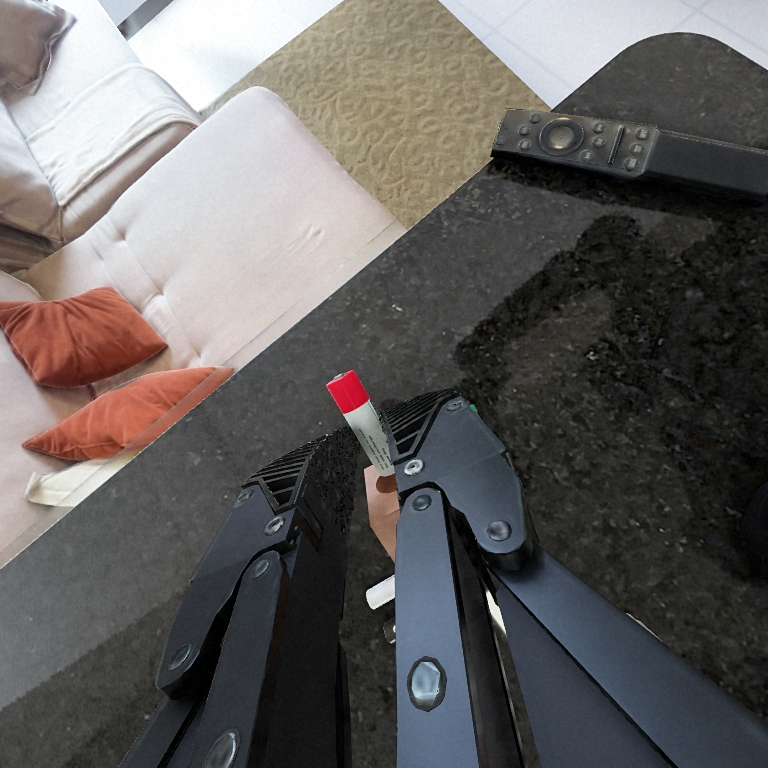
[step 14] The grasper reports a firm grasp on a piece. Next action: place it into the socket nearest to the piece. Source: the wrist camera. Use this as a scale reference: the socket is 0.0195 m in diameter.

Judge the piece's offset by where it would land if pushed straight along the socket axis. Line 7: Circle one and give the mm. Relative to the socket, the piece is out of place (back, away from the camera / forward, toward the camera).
Back, away from the camera, 1.7 mm
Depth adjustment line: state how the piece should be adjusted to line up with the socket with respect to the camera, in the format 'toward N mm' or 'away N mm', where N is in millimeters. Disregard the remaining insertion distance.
toward 1.7 mm
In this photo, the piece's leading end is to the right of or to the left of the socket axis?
Right
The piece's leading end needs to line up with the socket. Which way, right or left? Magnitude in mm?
1.6 mm left
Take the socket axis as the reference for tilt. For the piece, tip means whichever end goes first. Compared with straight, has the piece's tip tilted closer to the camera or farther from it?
Closer to the camera.
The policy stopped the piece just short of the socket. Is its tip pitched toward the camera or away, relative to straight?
Its tip is pitched toward the camera.
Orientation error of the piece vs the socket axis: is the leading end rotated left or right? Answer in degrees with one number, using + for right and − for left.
0.3
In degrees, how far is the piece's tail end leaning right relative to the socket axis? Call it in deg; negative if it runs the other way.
-0.3
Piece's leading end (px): [392, 466]
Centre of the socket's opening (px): [394, 477]
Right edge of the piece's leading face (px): [404, 459]
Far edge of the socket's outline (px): [388, 467]
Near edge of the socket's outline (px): [400, 488]
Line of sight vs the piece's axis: 65.0°
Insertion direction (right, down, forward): [0.45, 0.85, 0.28]
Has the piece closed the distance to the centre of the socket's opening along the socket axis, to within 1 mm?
No
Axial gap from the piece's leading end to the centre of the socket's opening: 4.3 mm
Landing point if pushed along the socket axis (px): [396, 473]
